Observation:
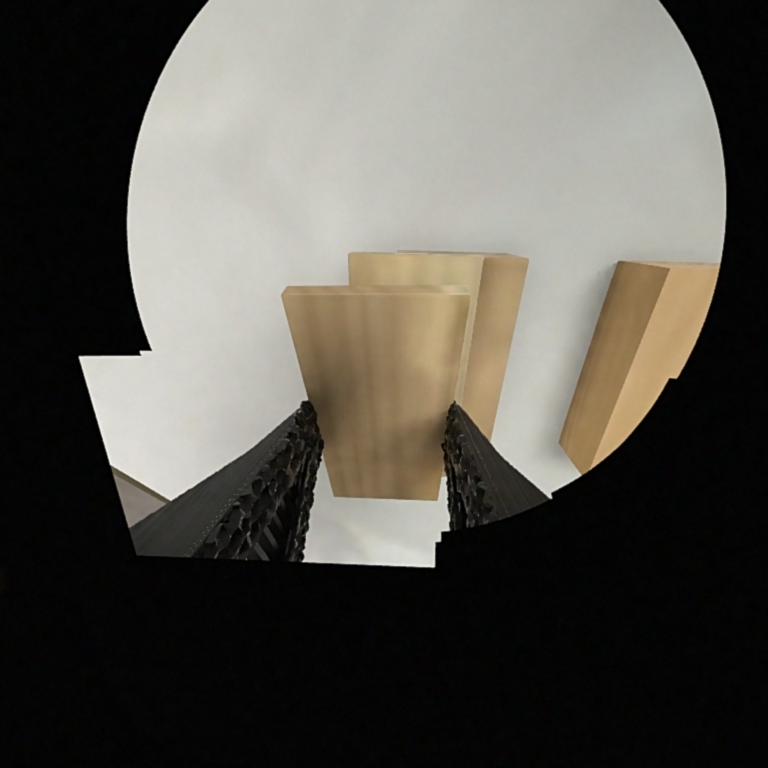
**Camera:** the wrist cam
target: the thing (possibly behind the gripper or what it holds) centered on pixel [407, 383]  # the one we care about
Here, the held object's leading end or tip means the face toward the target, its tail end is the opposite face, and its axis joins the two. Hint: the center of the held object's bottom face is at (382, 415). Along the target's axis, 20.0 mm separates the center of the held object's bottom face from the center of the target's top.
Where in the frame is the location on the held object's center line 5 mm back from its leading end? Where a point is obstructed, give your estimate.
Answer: (381, 425)
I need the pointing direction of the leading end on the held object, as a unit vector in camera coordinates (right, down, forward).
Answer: [0.06, -0.66, 0.75]
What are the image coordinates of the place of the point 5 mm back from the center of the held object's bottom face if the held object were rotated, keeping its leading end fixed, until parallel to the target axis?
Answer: (381, 422)
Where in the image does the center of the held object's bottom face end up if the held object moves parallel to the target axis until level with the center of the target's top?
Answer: (385, 389)
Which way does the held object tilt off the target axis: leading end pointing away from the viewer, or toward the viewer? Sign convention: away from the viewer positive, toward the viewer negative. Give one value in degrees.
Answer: -15
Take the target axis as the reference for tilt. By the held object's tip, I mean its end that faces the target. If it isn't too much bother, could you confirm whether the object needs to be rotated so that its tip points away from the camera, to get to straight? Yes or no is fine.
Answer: Yes
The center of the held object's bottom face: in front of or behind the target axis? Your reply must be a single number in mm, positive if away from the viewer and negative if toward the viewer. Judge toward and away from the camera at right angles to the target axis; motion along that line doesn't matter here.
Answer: +3.5
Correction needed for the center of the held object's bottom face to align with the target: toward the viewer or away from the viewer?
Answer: toward
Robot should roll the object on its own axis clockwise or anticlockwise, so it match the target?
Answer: clockwise
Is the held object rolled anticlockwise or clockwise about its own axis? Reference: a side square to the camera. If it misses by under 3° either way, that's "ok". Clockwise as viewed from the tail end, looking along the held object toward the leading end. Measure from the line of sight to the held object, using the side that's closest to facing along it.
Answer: anticlockwise
